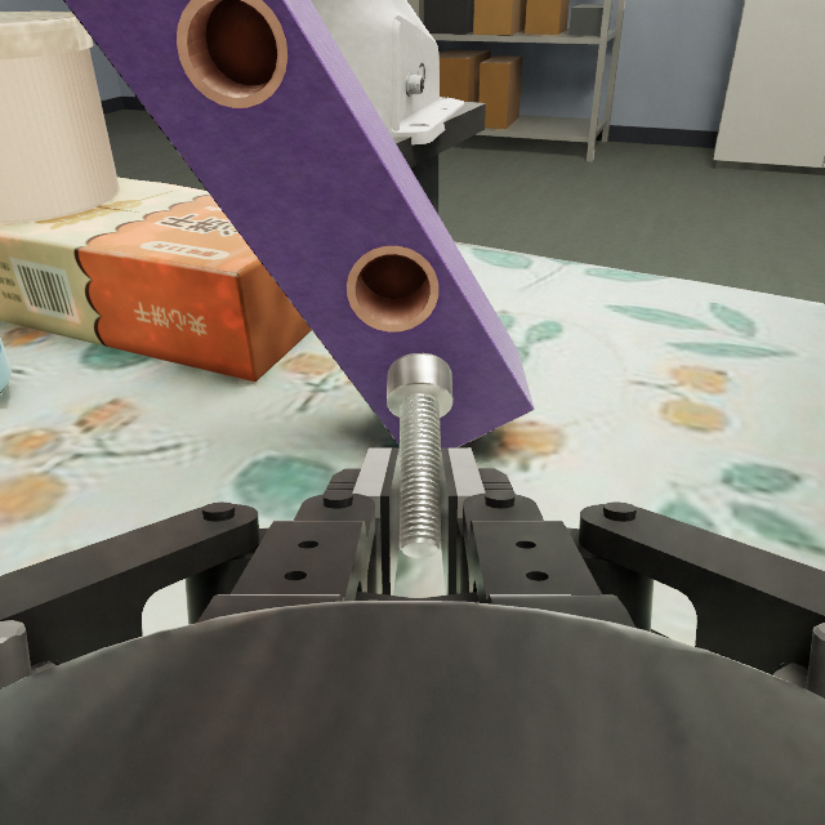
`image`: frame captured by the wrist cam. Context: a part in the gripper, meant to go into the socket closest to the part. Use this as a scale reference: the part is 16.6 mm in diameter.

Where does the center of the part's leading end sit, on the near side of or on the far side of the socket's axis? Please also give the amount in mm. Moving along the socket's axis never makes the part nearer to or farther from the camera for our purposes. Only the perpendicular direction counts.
far side, 13.5 mm

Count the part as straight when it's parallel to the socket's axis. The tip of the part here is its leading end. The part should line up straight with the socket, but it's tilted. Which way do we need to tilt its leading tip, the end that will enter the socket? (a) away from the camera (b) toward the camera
a

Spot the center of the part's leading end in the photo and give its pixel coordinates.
[419, 372]

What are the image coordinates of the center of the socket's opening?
[392, 290]

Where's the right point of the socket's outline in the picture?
[430, 290]

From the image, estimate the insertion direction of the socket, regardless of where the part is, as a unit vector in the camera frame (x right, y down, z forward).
[-0.01, -0.54, 0.84]

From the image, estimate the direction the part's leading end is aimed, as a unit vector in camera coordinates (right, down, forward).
[0.00, -0.80, 0.60]

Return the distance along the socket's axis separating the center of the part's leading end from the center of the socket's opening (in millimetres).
22.1 mm

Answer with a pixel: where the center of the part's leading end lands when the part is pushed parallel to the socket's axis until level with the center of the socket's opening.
[418, 334]

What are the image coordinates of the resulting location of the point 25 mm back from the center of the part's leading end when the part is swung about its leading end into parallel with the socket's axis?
[421, 425]
